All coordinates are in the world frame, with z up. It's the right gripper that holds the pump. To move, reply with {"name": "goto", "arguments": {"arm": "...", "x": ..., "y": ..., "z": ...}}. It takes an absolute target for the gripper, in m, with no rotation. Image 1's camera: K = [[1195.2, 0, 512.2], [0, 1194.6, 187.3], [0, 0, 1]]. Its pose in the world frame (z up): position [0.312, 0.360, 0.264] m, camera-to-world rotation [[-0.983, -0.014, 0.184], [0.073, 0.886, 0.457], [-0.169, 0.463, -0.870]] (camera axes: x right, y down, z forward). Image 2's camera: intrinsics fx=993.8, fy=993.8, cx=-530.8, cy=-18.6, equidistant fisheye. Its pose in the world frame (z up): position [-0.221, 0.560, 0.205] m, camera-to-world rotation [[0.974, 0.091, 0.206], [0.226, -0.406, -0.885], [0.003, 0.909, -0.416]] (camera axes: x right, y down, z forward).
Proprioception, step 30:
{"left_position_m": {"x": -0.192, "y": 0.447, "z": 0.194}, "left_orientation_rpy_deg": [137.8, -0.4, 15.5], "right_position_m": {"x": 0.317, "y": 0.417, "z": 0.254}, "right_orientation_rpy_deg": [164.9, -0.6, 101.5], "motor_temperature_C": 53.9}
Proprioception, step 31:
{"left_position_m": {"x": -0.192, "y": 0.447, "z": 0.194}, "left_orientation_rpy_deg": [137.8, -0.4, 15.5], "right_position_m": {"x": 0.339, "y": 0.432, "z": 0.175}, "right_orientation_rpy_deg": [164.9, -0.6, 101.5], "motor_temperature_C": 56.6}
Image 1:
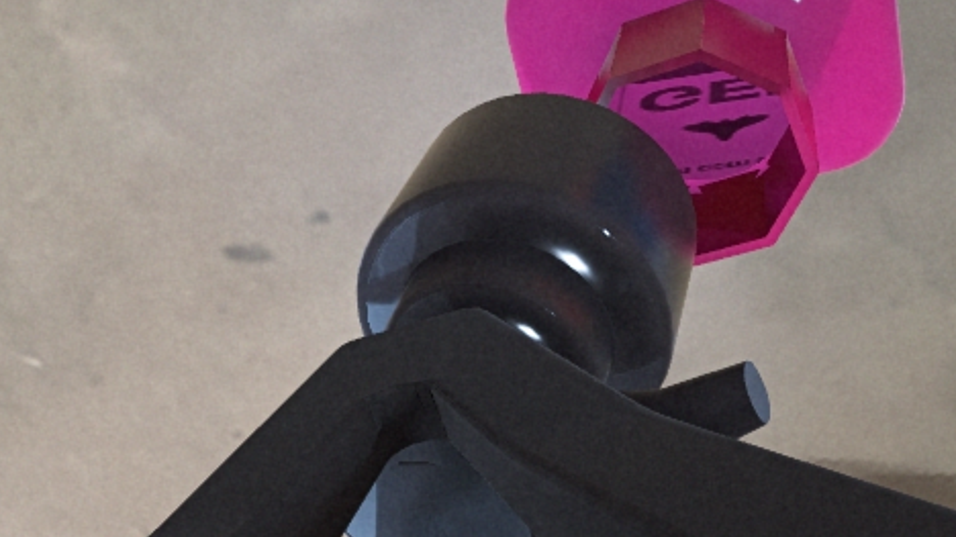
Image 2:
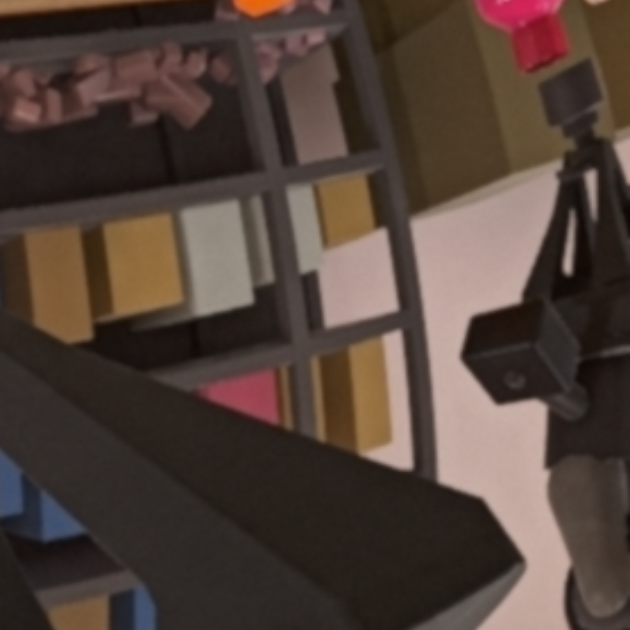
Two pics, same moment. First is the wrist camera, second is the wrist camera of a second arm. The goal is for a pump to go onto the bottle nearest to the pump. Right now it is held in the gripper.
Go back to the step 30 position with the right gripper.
{"name": "goto", "arguments": {"arm": "right", "x": 0.317, "y": 0.417, "z": 0.254}}
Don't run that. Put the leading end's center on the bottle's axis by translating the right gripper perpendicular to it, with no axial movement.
{"name": "goto", "arguments": {"arm": "right", "x": 0.322, "y": 0.427, "z": 0.175}}
